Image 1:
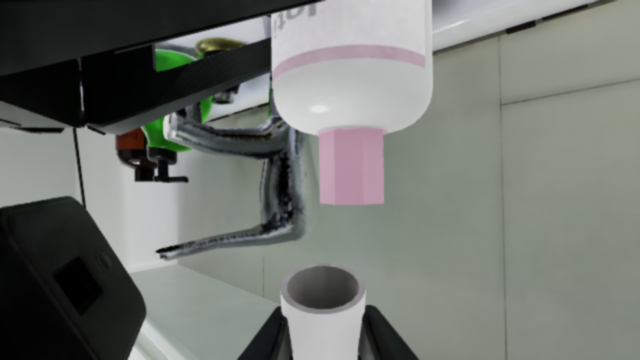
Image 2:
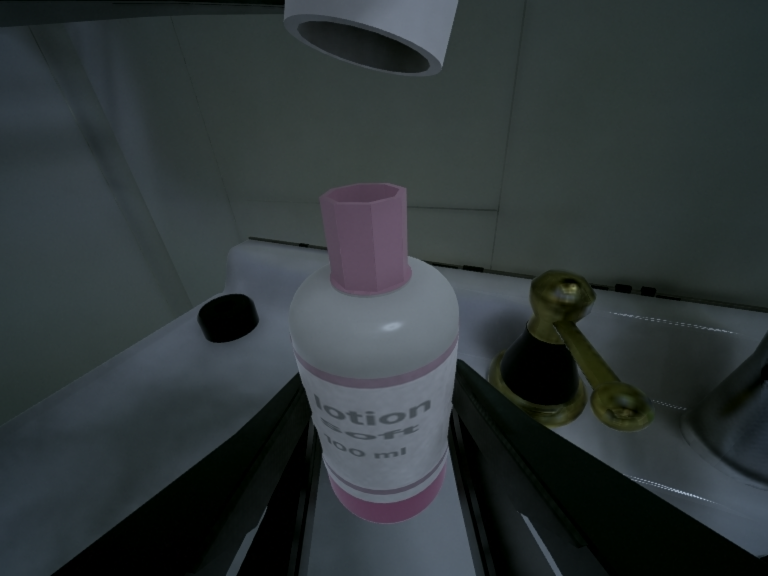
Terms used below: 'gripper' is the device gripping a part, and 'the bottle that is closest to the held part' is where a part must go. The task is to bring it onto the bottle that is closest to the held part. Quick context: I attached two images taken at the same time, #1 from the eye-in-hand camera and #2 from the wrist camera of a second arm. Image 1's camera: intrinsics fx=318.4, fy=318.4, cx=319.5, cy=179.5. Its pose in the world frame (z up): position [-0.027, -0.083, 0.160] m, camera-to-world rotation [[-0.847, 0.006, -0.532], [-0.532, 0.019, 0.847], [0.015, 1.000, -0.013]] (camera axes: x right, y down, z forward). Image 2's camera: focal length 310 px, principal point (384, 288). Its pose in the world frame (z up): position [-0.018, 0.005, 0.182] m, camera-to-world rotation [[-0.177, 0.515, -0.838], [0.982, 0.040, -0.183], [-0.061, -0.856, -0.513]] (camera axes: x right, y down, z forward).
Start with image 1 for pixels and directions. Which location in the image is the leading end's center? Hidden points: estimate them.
(322, 285)

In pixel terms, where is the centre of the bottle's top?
(352, 202)

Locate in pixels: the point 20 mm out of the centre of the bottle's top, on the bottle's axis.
(354, 274)

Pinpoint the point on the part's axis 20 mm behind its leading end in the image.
(323, 343)

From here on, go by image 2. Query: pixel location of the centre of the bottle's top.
(362, 192)

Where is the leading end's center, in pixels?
(365, 51)

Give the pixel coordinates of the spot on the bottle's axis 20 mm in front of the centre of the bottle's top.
(352, 78)

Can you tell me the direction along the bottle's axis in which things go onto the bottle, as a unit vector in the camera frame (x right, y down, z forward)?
[0.06, 0.86, 0.51]

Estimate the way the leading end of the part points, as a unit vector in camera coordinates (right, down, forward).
[-0.21, 0.89, 0.41]

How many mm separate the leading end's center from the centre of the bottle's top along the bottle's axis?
22.9 mm

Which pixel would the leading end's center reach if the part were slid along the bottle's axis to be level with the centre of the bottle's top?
(376, 202)

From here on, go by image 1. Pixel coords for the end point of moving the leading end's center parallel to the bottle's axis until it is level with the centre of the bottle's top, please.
(321, 203)

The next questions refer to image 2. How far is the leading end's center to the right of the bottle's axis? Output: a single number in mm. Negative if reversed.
+2.6

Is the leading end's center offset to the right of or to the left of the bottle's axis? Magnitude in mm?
right, 2.6 mm

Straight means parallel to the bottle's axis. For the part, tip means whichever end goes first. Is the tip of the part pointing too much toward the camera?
Yes

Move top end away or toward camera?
toward

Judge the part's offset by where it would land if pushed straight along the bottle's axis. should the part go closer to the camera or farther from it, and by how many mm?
farther from the camera, 8.4 mm

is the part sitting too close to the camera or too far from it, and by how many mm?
too close to the camera, 8.4 mm

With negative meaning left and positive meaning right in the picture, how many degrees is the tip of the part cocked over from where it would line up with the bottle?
-16°

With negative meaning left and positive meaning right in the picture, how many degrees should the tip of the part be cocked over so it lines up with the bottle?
16°
